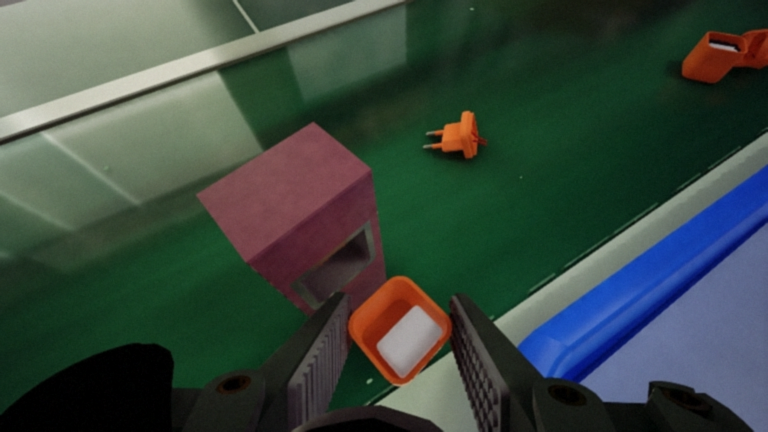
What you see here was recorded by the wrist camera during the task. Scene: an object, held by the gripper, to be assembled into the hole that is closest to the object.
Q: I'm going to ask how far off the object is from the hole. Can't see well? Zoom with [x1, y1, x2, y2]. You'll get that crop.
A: [250, 190, 460, 400]
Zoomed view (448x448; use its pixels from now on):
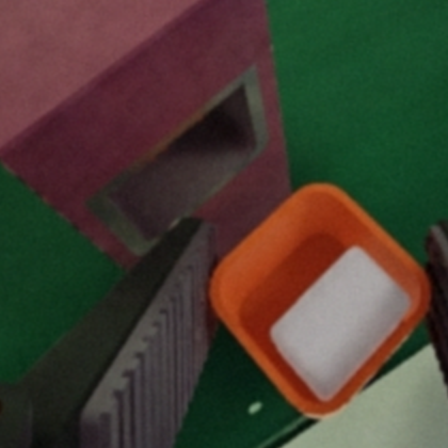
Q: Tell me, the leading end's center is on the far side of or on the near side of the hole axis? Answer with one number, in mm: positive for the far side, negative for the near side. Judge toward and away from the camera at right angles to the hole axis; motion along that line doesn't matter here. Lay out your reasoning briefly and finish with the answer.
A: Leading end at (266, 246), hole at (193, 169)
Gap along the axis ≈ 20.4 mm
Pushed straight in, it lands at (207, 181)
Its miss has a component of 18.8 px to the far side
Scale that way ≈ 1.72 px/mm
Offset = 18.8 / 1.72 = 10.9 mm
=> 10.9
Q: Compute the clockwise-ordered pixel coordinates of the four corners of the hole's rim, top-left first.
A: (105, 196), (243, 83), (258, 148), (148, 244)
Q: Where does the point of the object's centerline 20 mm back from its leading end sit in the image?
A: (332, 318)
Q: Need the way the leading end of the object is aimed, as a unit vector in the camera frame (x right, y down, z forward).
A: [-0.68, -0.61, 0.41]
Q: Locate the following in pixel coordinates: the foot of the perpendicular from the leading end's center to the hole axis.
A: (256, 237)
